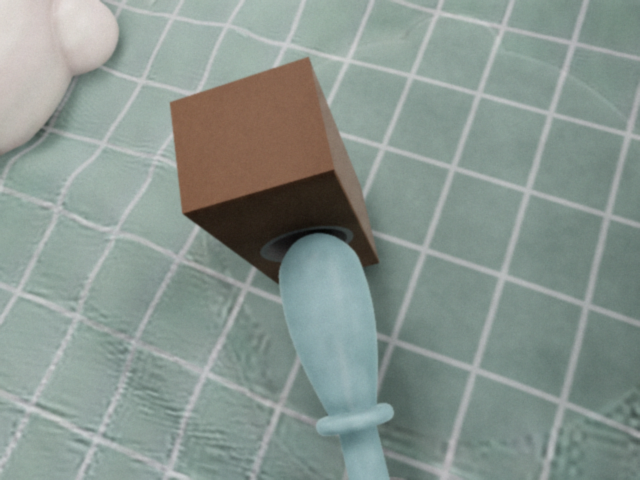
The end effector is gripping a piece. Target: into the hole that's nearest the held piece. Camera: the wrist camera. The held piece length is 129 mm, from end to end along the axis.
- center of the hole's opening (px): (307, 245)
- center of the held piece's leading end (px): (311, 235)
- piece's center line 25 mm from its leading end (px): (326, 300)
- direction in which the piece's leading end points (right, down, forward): [-0.22, -0.94, 0.25]
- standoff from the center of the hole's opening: 3 mm
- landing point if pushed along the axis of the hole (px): (309, 228)
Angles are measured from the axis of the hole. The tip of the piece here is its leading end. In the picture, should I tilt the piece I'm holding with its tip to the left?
No
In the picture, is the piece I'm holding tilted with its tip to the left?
Yes
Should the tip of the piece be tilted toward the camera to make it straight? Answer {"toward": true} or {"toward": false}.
{"toward": false}
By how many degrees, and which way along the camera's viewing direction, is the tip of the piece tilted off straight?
6° toward the camera
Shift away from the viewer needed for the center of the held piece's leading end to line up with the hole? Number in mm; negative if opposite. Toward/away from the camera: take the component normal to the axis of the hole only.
17
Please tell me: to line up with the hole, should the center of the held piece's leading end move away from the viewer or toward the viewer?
away
